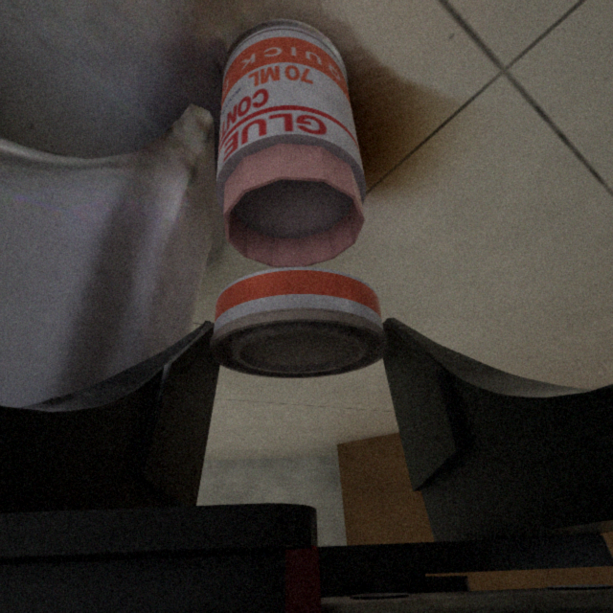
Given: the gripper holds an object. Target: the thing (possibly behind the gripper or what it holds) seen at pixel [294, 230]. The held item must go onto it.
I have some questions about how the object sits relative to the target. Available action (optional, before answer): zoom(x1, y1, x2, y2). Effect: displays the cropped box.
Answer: zoom(180, 160, 450, 430)
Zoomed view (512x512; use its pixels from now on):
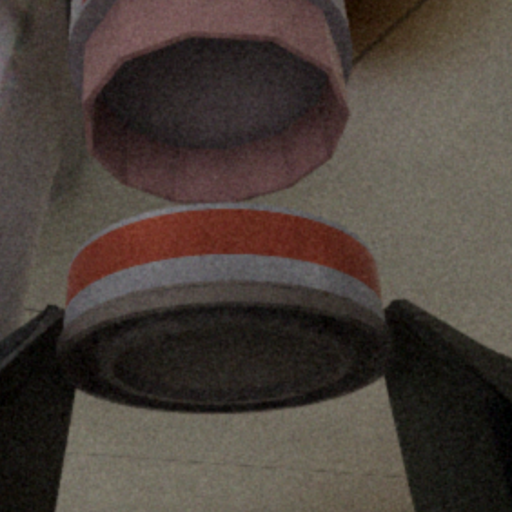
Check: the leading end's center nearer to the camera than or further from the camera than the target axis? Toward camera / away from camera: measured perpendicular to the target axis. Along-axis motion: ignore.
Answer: Further
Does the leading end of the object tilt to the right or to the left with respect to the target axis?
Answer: Right
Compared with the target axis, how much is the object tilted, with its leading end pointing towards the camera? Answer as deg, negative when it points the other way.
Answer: 0
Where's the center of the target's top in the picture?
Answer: [216, 133]
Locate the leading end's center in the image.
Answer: [224, 284]
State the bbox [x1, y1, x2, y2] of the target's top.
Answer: [82, 31, 347, 204]
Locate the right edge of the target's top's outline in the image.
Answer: [348, 125]
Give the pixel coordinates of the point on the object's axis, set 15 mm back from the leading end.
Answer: [226, 348]
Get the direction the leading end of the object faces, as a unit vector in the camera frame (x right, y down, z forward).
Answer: [-0.04, -0.90, 0.44]
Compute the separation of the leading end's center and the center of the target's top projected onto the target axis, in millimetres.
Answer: 33.5 mm
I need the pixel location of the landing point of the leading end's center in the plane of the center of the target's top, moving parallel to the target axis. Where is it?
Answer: [217, 162]
